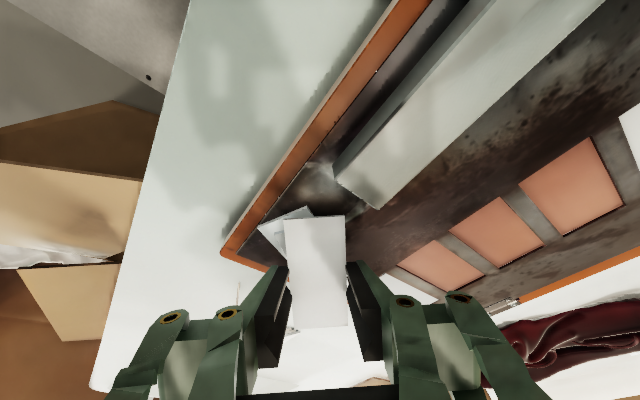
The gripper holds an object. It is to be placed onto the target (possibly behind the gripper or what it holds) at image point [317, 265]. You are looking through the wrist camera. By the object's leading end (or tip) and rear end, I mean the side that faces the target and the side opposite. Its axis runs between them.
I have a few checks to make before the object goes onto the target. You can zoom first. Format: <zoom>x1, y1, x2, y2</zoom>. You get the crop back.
<zoom>200, 150, 430, 380</zoom>
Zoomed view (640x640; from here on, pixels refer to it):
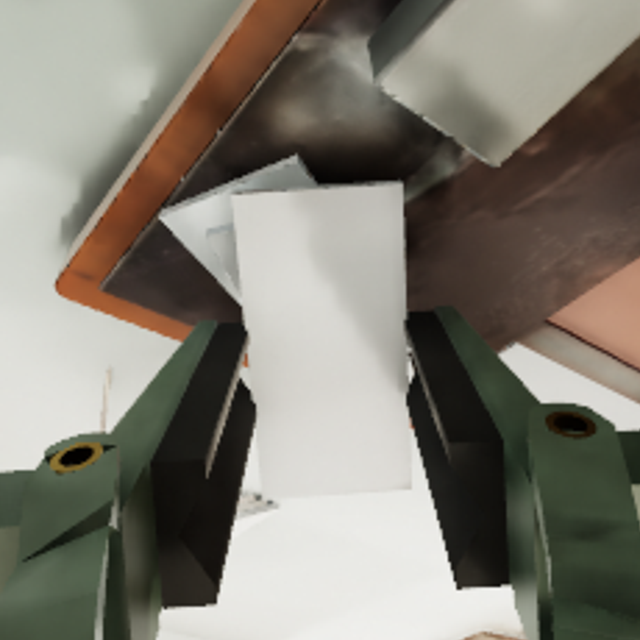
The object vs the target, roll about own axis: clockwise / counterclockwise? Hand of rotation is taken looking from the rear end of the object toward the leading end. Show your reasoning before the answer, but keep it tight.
Across its leading end, its midline runs from (248, 351) to (406, 341)
Matched to the target, that would run from (252, 366) to (404, 326)
So it's rolled about 12° clockwise
So: Clockwise
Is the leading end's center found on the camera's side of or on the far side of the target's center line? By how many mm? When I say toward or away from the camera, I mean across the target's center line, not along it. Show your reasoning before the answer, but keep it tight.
Leading end at (327, 346), target at (325, 320)
Gap along the axis ≈ 15.9 mm
Pushed straight on, it lands at (326, 289)
Its miss has a component of 31.4 px towards the camera
Scale that way ≈ 2.53 px/mm
Offset = 31.4 / 2.53 = 12.4 mm
So: 12.4 mm to the camera's side
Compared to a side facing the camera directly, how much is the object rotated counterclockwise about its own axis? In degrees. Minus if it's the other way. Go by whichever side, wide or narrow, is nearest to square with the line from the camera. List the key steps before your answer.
Across its leading end, its midline runs from (248, 351) to (406, 341)
Square to the camera, that would run from (248, 349) to (406, 343)
So it's rolled about 2° counterclockwise
So: 2
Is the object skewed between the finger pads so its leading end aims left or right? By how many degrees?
Unclear from this view: somewhere between 47° left and 15° right. I'd look again from closer, or from another side.
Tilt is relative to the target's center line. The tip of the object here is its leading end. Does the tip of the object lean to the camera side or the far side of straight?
It leans to the far side, by 23°.
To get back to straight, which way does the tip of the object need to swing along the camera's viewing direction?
Toward the camera
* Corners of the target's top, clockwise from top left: (203, 235), (359, 201), (418, 386), (301, 406)
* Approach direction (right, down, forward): [-0.04, -0.59, 0.81]
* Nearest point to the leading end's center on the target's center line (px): (327, 377)
